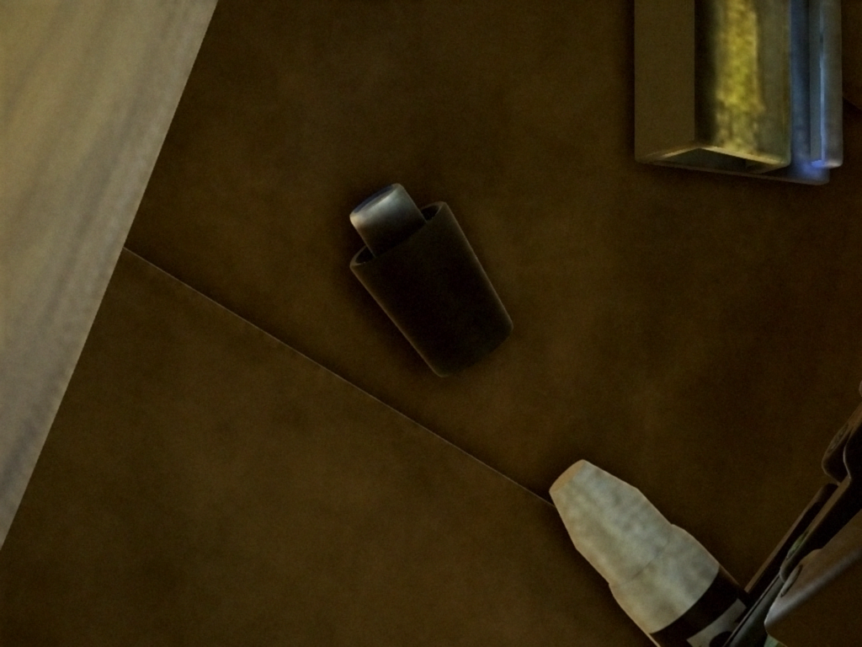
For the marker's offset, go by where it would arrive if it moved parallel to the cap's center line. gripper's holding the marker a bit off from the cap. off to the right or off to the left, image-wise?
to the right
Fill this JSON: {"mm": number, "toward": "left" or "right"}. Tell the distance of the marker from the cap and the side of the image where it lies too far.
{"mm": 1, "toward": "right"}
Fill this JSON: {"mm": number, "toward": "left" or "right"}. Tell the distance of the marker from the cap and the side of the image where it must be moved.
{"mm": 1, "toward": "left"}
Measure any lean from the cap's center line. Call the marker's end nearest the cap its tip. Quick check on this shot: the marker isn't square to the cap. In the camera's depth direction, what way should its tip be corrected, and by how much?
Toward the camera, 5°
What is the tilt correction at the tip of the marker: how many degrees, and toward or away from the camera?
5° toward the camera
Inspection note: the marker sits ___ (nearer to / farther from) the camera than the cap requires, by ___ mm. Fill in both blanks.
Nearer to, 2 mm
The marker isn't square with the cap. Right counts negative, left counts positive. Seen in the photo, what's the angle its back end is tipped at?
-9°
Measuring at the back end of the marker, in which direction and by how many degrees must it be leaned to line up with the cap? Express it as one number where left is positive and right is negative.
+9°
